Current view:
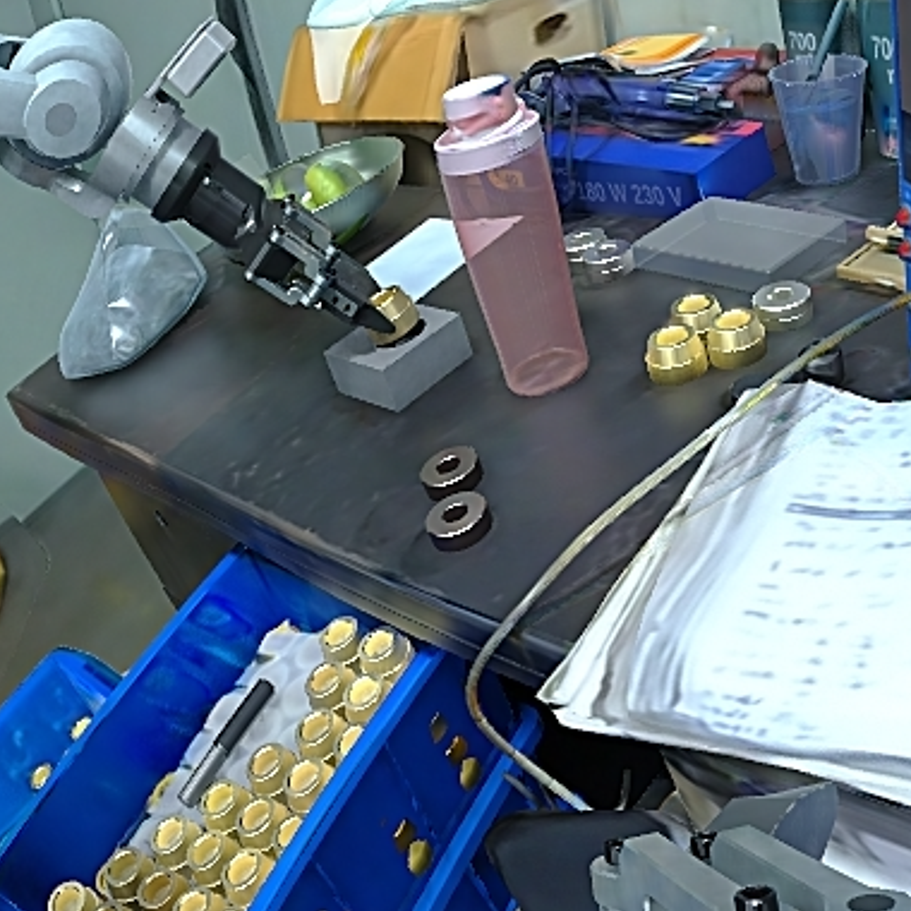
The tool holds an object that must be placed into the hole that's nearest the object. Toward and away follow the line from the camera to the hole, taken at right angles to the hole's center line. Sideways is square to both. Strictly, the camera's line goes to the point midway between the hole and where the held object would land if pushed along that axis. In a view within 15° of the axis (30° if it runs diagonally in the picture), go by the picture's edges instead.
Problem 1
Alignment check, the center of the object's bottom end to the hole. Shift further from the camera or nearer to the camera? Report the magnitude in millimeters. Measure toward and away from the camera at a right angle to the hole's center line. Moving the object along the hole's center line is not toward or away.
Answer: Can't tell exactly from this view: somewhere between 10.0 mm nearer and 9.0 mm further. I'd look again from closer, or from another side.
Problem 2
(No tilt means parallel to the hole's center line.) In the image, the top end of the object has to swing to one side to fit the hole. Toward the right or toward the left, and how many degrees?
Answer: Toward the right, 9.0°
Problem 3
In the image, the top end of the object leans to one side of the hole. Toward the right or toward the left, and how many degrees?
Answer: Toward the left, 9.0°
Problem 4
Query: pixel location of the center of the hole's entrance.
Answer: (400, 333)
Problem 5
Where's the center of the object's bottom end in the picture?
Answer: (396, 328)
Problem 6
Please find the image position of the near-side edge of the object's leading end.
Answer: (399, 337)
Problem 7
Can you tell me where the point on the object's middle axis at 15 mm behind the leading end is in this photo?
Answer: (387, 311)
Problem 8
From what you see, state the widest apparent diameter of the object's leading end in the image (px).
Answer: 55 px
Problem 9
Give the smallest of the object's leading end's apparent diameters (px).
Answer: 19 px
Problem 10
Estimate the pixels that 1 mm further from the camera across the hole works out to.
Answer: 0.5
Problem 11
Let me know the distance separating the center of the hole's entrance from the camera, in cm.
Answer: 84.8 cm
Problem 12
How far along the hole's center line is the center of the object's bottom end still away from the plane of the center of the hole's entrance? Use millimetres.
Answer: 5.4 mm
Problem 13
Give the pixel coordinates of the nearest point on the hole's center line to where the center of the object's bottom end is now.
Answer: (398, 326)
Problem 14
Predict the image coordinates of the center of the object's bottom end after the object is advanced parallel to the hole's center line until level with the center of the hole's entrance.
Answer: (399, 334)
